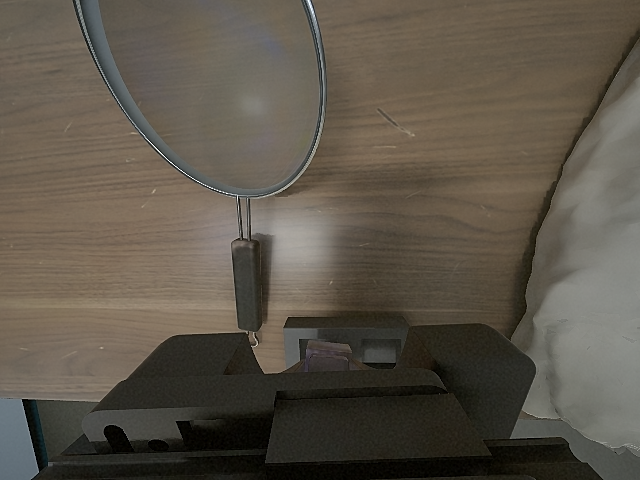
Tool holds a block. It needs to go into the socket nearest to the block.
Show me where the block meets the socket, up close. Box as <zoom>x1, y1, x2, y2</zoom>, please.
<zoom>260, 300, 370, 410</zoom>
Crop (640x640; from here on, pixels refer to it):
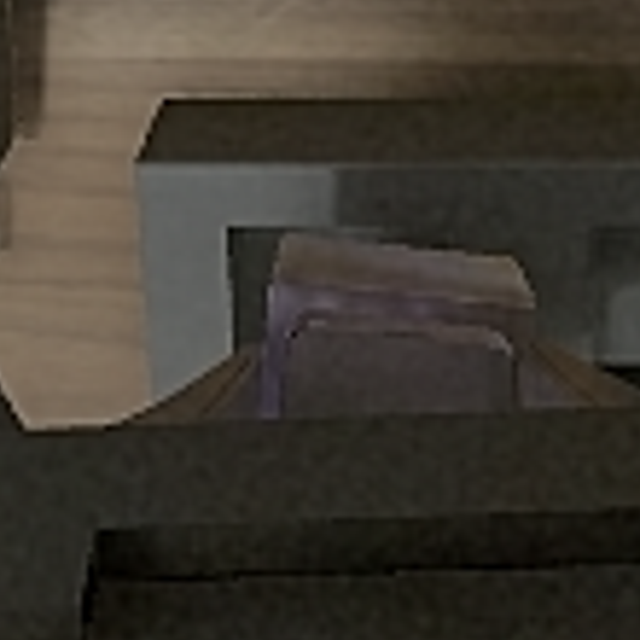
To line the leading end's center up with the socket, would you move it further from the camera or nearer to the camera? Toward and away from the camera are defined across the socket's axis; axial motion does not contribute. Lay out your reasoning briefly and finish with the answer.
Leading end at (389, 376), socket at (341, 329)
Gap along the axis ≈ 19.6 mm
Pushed straight in, it lands at (392, 276)
Its miss has a component of 57.9 px nearer to the camera
Scale that way ≈ 6.13 px/mm
Offset = 57.9 / 6.13 = 9.4 mm
Final answer: Further
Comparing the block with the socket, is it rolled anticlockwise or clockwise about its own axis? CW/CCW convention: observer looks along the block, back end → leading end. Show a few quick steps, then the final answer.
Across its leading end, its midline runs from (269, 362) to (509, 389)
Matched to the socket, that would run from (269, 379) to (509, 372)
So it's rolled about 7° clockwise
Final answer: Clockwise
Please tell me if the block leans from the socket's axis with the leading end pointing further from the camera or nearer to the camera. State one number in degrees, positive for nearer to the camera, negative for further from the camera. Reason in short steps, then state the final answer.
Leading end at (389, 376)
10 mm back along its center line: (390, 409)
If it were straight, that would be at (387, 437)
The difference has a component of 24.7 px nearer to the camera
At about 7.37 px/mm, that's 24.7 / 7.37 = 3.4 mm
Its back end leans asin(3.4 / 10) = 20° that way, so its leading end points further from the camera
Final answer: -20
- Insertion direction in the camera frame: [0.06, -0.12, 0.99]
